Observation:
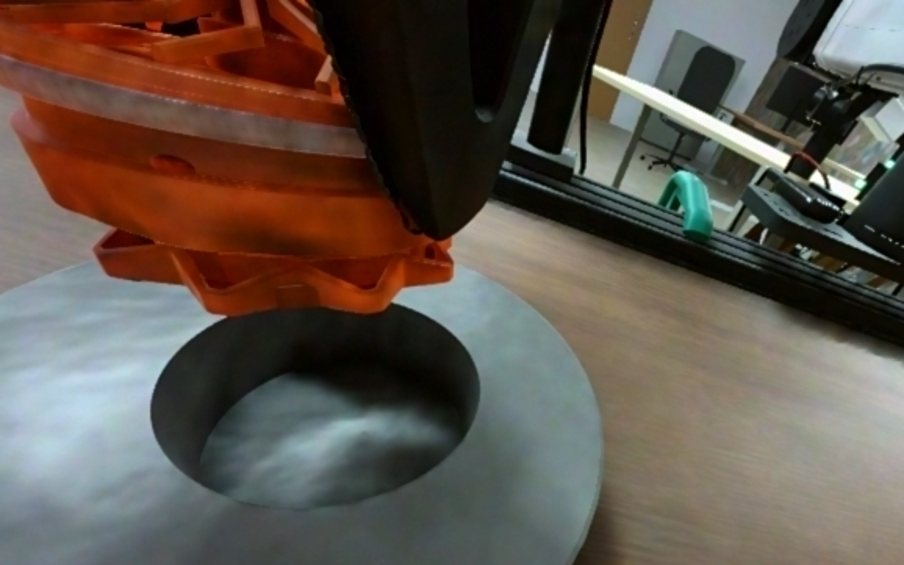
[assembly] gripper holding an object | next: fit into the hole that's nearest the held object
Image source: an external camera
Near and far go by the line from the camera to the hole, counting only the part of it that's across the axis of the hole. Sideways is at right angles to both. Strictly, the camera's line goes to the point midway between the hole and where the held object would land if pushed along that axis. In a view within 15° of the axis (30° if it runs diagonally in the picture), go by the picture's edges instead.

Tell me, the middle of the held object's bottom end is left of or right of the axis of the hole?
left
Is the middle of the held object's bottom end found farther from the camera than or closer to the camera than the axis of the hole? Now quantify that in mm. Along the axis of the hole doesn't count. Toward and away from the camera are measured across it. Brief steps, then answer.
Lower end at (312, 247), hole at (344, 376)
Gap along the axis ≈ 19.7 mm
Pushed straight in, it lands at (324, 332)
Its miss has a component of 45.0 px farther from the camera
Scale that way ≈ 3.45 px/mm
Offset = 45.0 / 3.45 = 13.0 mm
=> 13.0 mm farther
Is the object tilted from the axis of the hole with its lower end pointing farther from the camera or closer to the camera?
closer
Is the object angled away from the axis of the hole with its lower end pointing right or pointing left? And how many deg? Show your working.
Lower end at (312, 247)
30 mm back along its center line: (268, 14)
If it were straight, that would be at (280, 21)
The difference has a component of 13.7 px left
At about 10.56 px/mm, that's 13.7 / 10.56 = 1.3 mm
Its top leans asin(1.3 / 30) = 2° that way, so its lower end points right
=> 2° right
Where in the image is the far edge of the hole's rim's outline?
(332, 294)
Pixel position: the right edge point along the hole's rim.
(475, 364)
